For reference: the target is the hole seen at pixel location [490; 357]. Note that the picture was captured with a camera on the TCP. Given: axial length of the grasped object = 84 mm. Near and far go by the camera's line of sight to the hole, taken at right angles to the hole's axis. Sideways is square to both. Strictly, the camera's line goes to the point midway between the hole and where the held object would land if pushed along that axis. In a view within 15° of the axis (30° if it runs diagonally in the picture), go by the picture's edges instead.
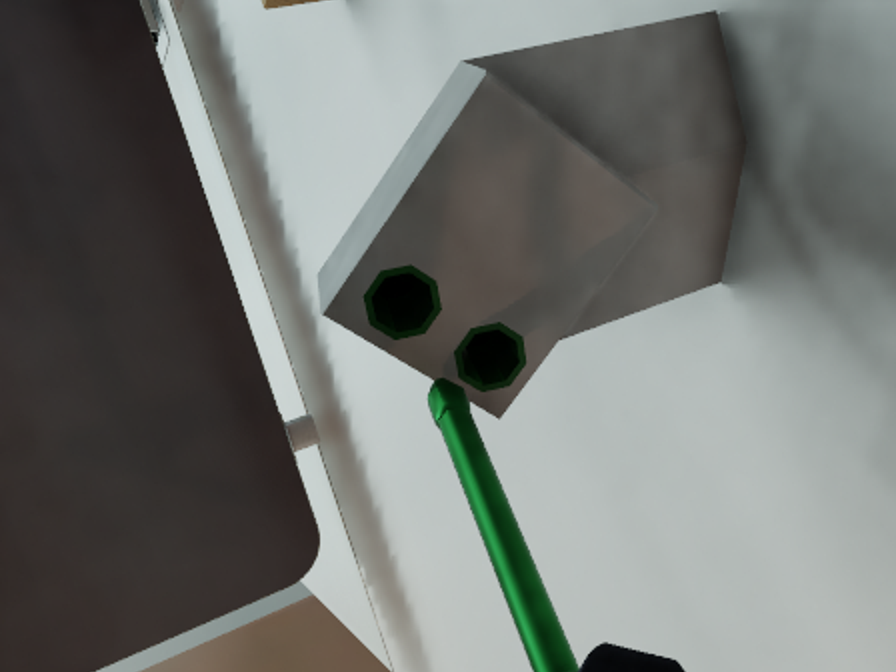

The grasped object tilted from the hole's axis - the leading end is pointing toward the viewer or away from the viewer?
toward

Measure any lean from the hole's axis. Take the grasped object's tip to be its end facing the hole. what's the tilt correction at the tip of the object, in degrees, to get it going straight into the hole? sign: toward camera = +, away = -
-22°

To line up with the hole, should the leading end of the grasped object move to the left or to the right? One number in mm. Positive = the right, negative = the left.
9

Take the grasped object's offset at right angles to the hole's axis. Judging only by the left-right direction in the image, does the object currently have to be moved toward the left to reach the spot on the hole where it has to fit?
No

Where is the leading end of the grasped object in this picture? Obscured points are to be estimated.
(439, 382)

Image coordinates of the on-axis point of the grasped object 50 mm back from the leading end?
(547, 649)

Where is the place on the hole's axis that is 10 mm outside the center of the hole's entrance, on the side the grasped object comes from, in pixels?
(503, 380)

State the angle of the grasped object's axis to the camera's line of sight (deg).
46°

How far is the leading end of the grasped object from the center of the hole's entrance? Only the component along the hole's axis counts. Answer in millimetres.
2 mm

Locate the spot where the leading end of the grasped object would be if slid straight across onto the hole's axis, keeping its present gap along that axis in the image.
(493, 361)

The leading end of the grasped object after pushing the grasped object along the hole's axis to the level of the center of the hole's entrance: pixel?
(438, 378)

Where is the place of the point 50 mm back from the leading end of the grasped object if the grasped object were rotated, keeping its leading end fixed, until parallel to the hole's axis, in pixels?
(505, 554)
